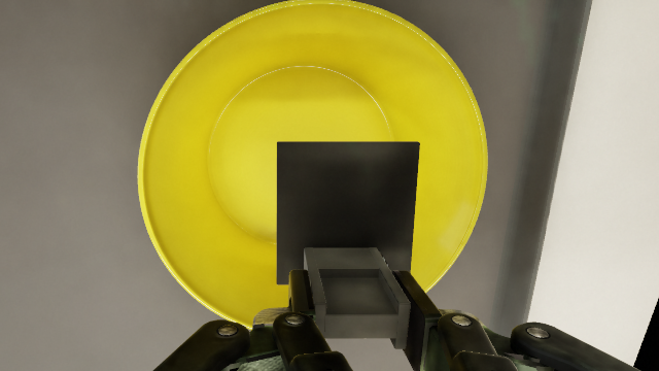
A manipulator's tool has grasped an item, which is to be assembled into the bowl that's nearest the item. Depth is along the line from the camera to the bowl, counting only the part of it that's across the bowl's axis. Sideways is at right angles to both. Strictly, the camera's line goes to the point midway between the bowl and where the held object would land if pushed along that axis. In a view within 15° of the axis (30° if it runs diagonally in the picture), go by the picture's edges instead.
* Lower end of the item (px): (343, 212)
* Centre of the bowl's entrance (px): (315, 193)
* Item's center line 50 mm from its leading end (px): (367, 257)
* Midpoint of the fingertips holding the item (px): (347, 291)
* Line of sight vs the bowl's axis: 20°
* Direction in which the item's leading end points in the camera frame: [-0.01, -0.31, 0.95]
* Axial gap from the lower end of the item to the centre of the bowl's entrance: 37 mm
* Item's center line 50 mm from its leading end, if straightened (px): (373, 266)
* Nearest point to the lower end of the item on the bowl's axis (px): (326, 219)
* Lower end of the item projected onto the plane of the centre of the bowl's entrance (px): (329, 187)
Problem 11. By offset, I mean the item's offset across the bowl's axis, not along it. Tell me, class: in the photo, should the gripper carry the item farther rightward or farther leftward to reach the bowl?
It should carry it farther leftward.
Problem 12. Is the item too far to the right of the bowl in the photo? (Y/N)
Y
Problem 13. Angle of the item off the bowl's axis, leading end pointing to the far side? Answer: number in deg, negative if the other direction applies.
4
